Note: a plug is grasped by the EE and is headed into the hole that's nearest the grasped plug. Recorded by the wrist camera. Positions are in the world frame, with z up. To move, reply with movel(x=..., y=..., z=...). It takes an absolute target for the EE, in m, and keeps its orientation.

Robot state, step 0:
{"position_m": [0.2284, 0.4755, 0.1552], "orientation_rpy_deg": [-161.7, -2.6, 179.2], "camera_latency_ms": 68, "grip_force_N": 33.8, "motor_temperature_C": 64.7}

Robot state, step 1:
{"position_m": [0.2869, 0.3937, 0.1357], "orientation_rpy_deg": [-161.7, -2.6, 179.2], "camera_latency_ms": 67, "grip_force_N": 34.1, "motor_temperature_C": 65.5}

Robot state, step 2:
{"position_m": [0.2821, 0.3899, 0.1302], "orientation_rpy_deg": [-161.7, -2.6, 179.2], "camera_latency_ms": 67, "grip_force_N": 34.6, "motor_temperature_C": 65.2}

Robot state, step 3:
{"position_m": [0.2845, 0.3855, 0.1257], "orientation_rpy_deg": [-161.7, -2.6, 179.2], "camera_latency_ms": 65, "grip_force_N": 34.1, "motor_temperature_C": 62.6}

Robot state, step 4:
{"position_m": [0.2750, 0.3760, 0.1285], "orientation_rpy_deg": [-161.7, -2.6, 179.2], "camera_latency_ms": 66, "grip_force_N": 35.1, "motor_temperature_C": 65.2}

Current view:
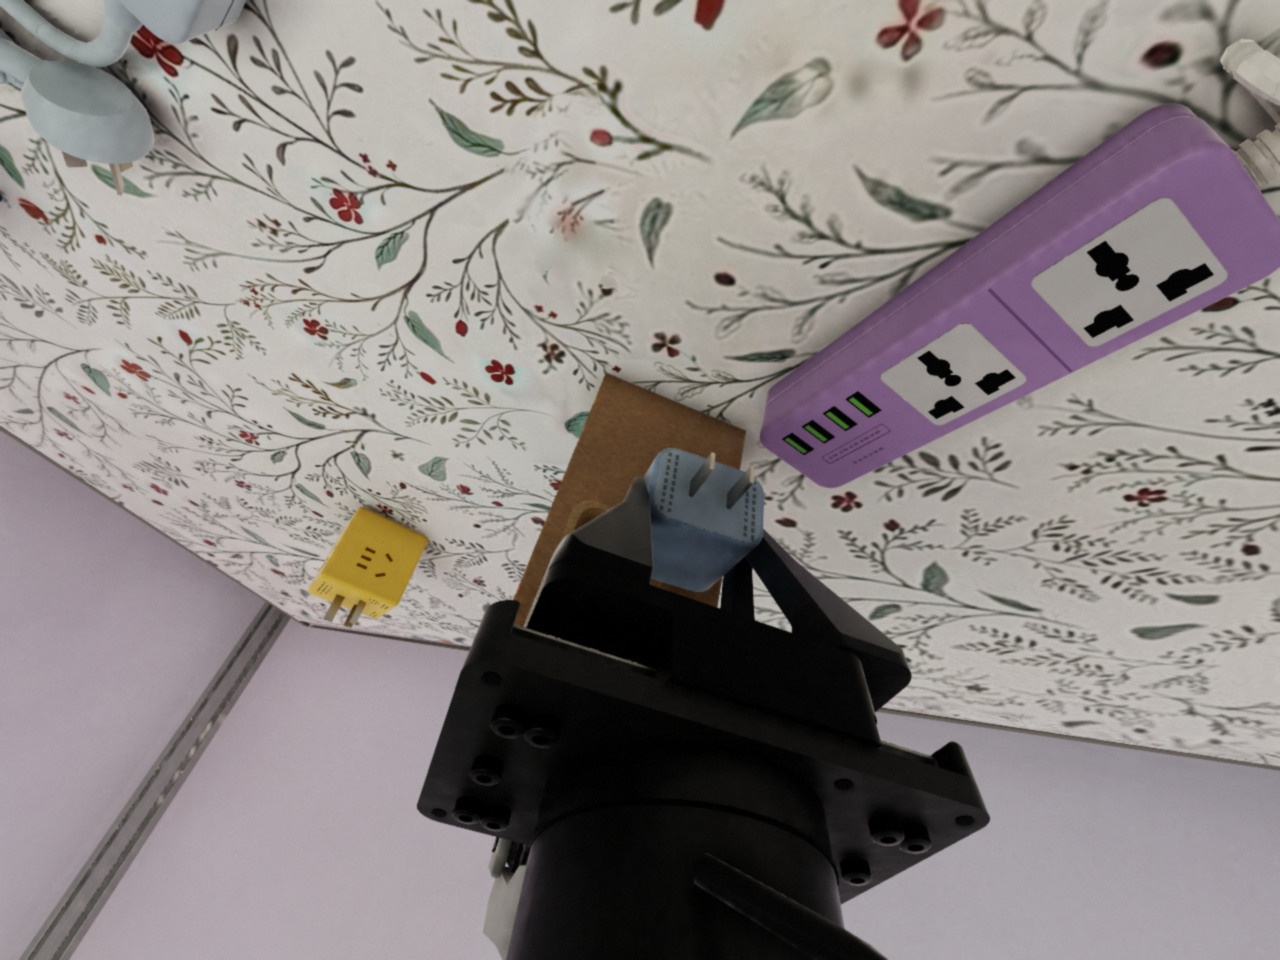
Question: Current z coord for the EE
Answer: 0.1285 m
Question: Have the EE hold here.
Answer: movel(x=0.2750, y=0.3760, z=0.1285)
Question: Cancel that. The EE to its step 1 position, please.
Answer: movel(x=0.2869, y=0.3937, z=0.1357)
